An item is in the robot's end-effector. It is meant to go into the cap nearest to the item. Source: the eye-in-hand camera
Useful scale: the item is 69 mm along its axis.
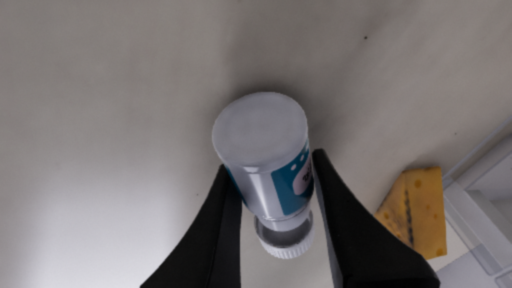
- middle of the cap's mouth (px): (282, 218)
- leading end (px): (282, 204)
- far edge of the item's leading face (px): (275, 181)
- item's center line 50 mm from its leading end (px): (265, 151)
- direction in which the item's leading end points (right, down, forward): [0.21, 0.61, 0.76]
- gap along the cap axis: 17.0 mm
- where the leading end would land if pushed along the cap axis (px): (286, 218)

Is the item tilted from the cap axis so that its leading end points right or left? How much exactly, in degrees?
right, 1°
